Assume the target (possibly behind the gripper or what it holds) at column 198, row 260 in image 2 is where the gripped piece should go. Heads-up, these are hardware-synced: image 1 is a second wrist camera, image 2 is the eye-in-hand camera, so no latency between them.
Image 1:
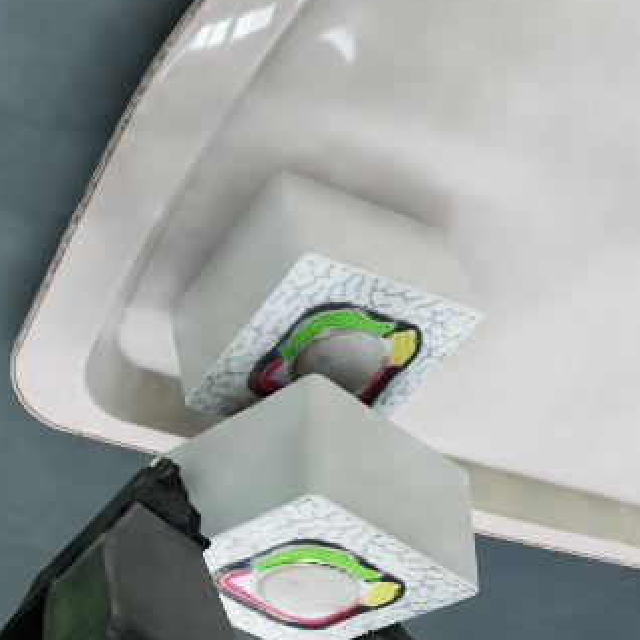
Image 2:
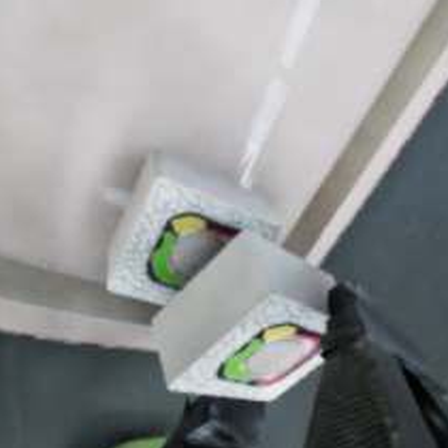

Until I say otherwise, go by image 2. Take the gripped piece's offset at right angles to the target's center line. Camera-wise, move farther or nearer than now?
Nearer
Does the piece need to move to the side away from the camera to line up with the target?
No
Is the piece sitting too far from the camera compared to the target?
Yes
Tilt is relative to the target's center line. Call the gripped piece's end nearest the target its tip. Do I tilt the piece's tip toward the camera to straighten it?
No.
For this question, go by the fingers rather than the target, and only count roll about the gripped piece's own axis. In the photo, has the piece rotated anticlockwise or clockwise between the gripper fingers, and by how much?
It has rotated 5° clockwise between the fingers.
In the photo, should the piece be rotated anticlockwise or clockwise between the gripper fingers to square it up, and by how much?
It should be rotated 5° anticlockwise between the fingers.
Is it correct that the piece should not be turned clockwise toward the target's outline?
Yes
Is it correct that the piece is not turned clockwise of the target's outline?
No
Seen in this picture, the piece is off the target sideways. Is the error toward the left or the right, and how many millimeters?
Toward the right, 10.0 mm
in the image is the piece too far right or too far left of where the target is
too far right
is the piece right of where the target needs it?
yes
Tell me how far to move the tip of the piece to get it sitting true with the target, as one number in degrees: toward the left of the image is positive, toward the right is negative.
-3°
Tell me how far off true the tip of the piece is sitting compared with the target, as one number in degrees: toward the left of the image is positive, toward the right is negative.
3°
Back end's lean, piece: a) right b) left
a
